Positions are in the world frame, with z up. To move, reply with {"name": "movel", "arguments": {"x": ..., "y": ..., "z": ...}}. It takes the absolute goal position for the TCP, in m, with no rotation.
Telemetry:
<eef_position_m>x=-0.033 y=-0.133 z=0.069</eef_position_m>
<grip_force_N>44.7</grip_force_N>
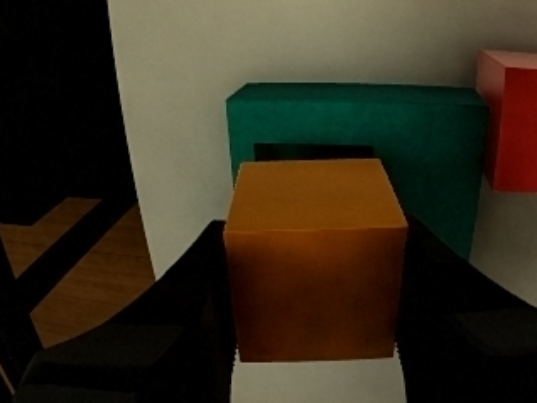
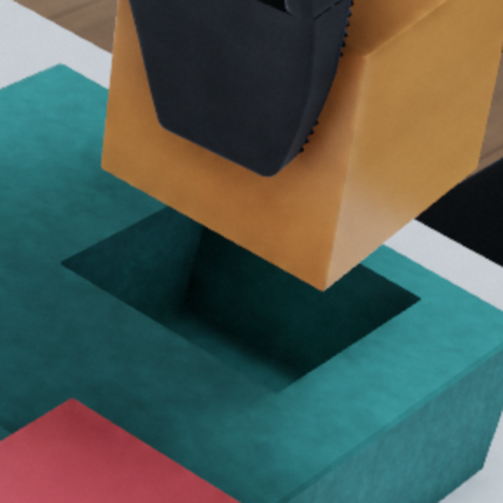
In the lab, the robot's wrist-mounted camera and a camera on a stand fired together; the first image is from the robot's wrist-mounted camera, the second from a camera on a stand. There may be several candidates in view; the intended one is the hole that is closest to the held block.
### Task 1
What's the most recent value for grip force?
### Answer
44.7 N
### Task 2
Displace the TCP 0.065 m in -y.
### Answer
{"name": "movel", "arguments": {"x": -0.033, "y": -0.198, "z": 0.069}}
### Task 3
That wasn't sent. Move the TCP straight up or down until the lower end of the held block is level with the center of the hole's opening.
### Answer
{"name": "movel", "arguments": {"x": -0.033, "y": -0.133, "z": 0.046}}
